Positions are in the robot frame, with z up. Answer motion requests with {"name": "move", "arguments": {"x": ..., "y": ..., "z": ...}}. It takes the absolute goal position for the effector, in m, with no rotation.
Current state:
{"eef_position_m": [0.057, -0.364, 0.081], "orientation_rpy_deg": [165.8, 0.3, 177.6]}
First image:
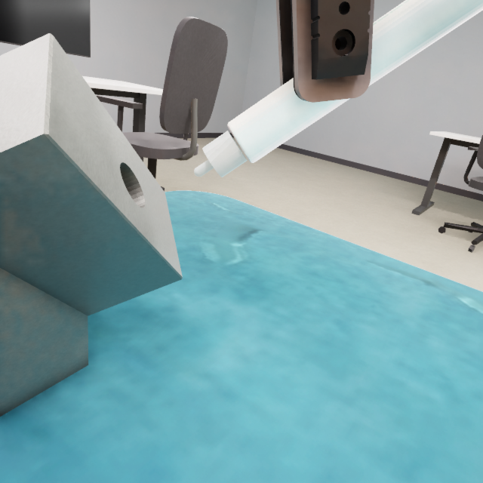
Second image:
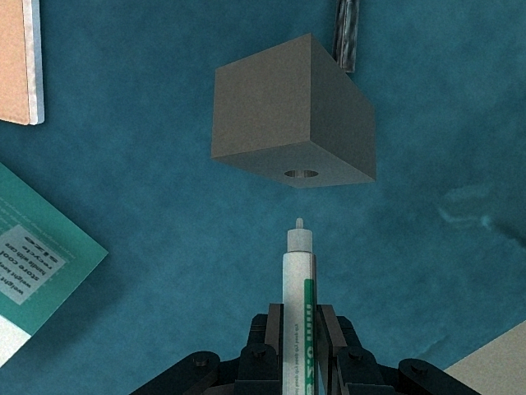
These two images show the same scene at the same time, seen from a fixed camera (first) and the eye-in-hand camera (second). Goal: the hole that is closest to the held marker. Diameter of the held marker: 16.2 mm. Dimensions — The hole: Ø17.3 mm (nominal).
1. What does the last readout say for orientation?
[165.8, 0.3, 177.6]
